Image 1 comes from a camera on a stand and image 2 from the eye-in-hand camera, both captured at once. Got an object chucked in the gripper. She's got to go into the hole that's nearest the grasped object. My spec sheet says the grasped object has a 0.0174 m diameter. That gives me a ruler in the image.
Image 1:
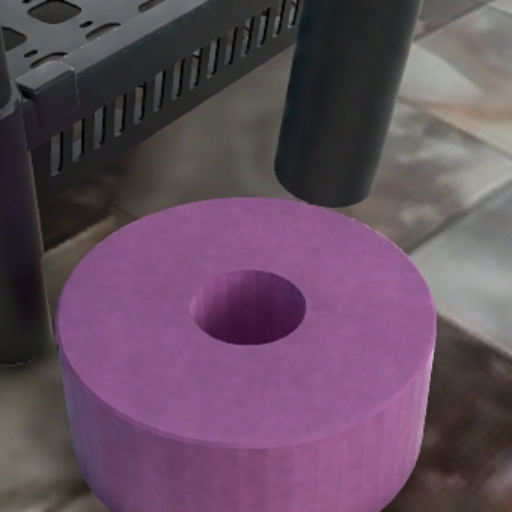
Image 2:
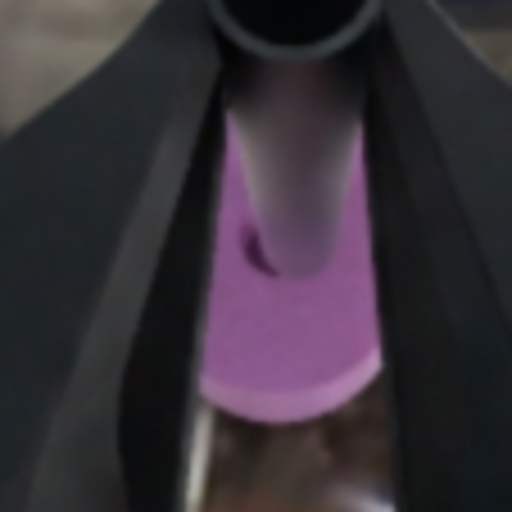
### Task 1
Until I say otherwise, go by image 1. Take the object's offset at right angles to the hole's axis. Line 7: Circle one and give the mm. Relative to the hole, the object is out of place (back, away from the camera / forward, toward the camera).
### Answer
Forward, toward the camera, 4 mm
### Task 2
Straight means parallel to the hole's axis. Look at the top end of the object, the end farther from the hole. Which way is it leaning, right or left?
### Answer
Right
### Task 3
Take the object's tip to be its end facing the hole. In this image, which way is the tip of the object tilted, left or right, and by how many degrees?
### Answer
Left, 8 degrees
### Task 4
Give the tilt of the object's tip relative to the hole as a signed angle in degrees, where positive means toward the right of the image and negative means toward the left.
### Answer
-8°
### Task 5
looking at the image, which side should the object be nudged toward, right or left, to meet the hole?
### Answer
left
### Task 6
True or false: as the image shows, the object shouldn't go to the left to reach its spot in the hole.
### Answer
False
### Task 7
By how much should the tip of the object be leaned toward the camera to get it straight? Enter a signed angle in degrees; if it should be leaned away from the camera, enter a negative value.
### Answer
6°
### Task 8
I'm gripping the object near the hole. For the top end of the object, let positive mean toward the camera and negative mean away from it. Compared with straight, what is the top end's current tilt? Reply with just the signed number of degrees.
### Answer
6
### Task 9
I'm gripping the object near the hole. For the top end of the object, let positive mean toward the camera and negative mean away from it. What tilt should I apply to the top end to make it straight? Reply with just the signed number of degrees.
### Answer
-6
